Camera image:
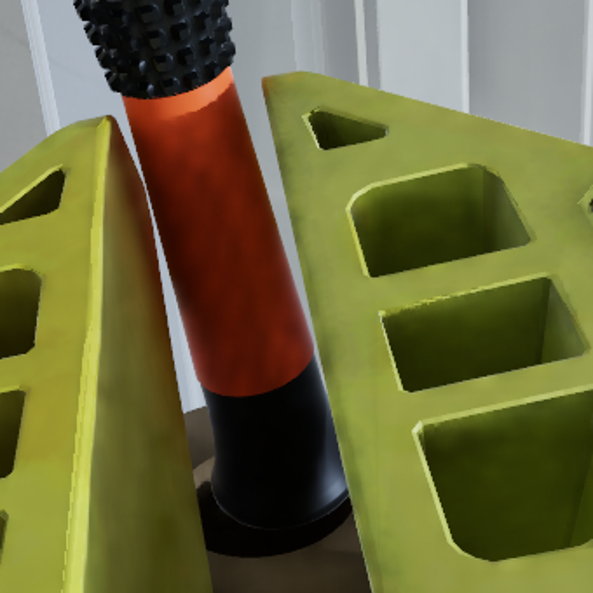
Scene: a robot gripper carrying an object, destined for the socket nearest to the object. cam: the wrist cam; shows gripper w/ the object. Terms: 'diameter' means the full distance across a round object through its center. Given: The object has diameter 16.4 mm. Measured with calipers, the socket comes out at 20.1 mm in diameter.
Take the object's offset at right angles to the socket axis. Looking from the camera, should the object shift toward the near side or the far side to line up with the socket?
Near side
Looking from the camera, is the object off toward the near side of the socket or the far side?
Far side
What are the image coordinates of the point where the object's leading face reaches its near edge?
(297, 531)
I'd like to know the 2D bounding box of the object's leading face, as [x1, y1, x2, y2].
[214, 426, 363, 534]
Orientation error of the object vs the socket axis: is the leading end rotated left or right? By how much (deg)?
right, 6 degrees
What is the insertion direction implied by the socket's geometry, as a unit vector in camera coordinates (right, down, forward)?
[0.10, 0.88, 0.47]
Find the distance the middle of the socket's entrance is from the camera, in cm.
12.9 cm
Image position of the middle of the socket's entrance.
(265, 495)
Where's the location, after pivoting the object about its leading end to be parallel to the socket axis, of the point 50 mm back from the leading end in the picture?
(228, 21)
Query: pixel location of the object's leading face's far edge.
(280, 429)
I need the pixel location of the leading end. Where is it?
(288, 477)
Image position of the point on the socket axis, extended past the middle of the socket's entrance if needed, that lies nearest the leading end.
(263, 485)
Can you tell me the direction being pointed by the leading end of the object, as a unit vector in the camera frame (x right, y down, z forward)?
[0.19, 0.80, 0.57]
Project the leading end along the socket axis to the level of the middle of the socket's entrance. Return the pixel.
(289, 487)
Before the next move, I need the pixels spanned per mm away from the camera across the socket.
5.7
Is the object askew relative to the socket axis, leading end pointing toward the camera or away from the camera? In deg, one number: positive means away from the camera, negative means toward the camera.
6
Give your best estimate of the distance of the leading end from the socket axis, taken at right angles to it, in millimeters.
2.9 mm
